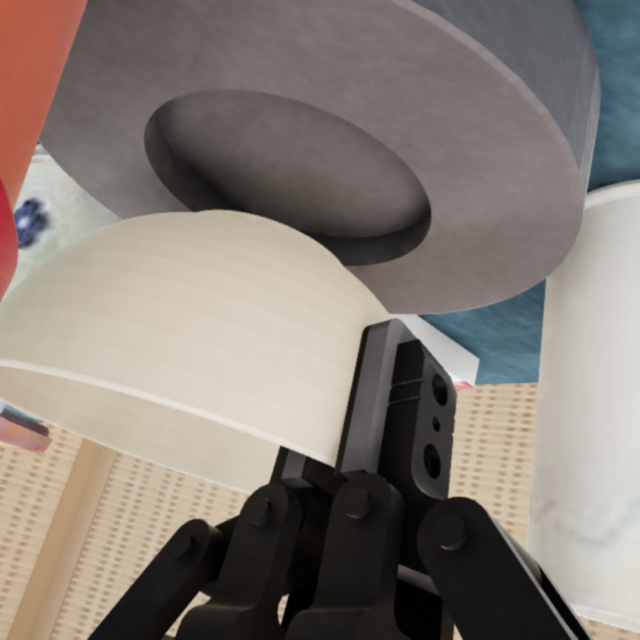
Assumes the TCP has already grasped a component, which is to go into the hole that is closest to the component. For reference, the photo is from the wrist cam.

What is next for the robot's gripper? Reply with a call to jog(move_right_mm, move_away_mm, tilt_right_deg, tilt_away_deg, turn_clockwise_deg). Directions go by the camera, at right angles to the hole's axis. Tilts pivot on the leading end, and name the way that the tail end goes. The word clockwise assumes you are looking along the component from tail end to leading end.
jog(-0.2, -16.9, 1, 0, 0)
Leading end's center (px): (264, 259)
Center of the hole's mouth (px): (286, 193)
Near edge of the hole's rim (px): (315, 106)
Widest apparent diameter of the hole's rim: 301 px
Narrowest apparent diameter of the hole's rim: 151 px
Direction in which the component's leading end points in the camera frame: [0.28, -0.89, 0.35]
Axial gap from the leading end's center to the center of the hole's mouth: 13.4 mm
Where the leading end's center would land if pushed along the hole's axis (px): (277, 220)
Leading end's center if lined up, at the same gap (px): (271, 235)
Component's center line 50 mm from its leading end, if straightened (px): (207, 423)
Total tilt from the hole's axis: 1 degree
